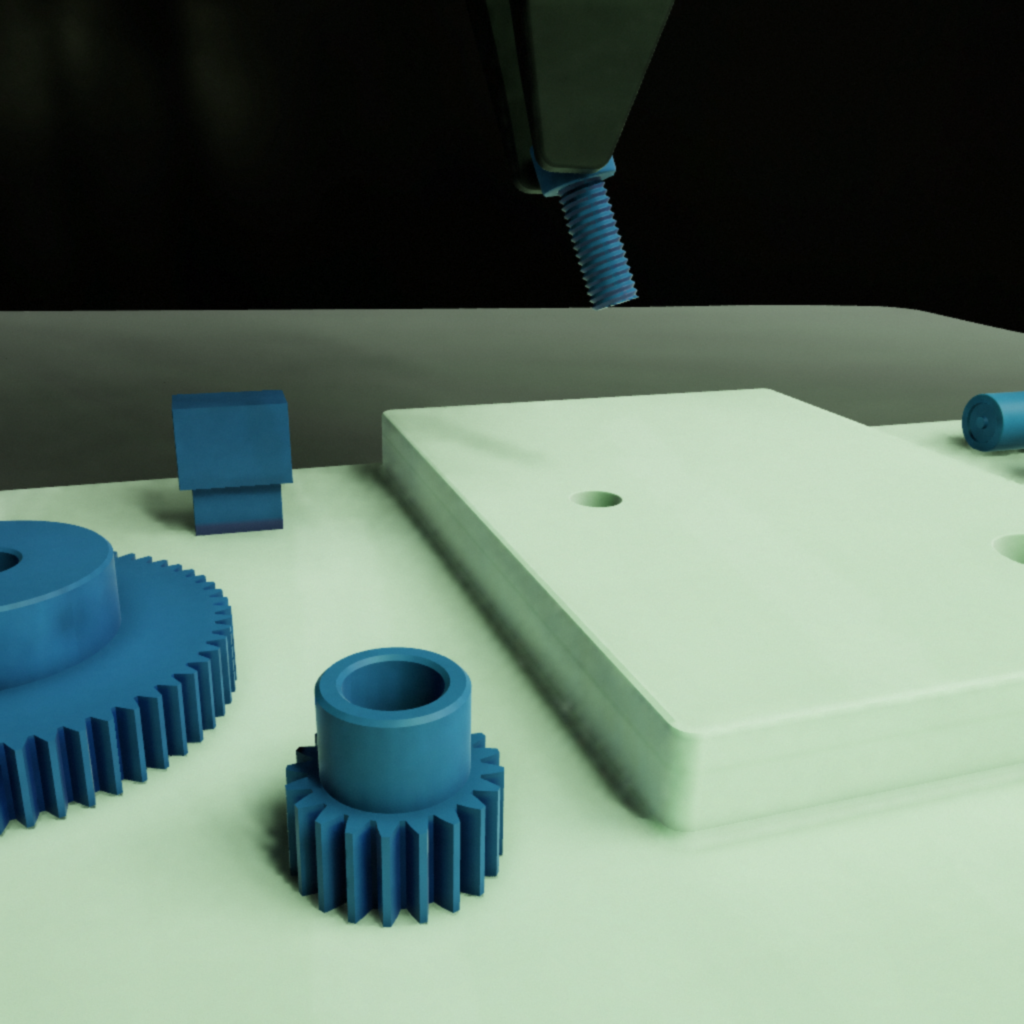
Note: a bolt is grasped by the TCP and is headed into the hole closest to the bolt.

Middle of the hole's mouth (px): [595, 498]
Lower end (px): [616, 304]
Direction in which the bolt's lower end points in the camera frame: [0.30, 0.94, 0.15]
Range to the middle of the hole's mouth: 18.0 cm
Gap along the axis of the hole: 33.5 mm
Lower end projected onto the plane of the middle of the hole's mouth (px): [605, 493]
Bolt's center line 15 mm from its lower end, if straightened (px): [621, 211]
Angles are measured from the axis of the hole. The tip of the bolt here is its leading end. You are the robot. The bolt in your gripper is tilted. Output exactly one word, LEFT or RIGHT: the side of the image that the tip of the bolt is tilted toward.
RIGHT
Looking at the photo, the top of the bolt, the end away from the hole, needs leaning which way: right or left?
right
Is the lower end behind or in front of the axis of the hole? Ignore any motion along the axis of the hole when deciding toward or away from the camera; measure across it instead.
Behind
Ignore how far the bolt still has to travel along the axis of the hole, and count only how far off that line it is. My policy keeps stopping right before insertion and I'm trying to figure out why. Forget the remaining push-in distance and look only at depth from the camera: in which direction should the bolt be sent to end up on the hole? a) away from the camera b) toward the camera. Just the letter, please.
b
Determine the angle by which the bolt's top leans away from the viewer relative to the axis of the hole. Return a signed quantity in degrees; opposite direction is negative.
8
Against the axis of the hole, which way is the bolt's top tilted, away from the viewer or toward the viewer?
Away
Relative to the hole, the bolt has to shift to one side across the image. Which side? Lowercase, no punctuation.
left
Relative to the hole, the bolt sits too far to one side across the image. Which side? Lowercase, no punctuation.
right
